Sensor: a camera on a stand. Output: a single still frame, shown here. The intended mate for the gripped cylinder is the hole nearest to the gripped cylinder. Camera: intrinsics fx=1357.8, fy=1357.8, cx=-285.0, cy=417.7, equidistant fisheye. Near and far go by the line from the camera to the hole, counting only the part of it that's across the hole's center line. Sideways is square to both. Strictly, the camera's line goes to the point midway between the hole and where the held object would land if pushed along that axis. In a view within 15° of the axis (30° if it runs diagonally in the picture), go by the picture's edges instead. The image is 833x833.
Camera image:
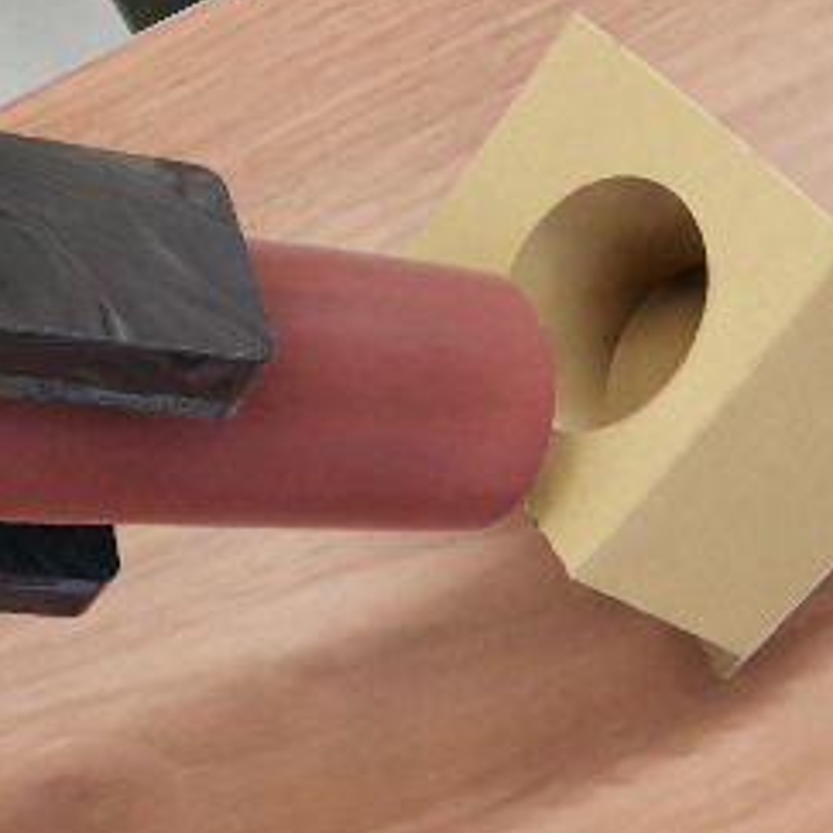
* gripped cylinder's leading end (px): (468,399)
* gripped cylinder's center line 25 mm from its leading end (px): (270,384)
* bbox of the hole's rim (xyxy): [496, 175, 708, 431]
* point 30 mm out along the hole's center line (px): (414,181)
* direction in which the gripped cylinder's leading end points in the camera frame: [0.99, 0.05, 0.16]
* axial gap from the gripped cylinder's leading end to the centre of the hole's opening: 7 mm
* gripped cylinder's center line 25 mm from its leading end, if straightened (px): (302,314)

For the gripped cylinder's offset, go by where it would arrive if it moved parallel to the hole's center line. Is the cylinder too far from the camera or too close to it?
Too far from the camera, by 3 mm.

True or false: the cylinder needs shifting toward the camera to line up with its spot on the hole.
True

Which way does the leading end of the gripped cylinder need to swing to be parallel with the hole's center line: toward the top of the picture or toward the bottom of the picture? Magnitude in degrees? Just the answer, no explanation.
down, 16.8°
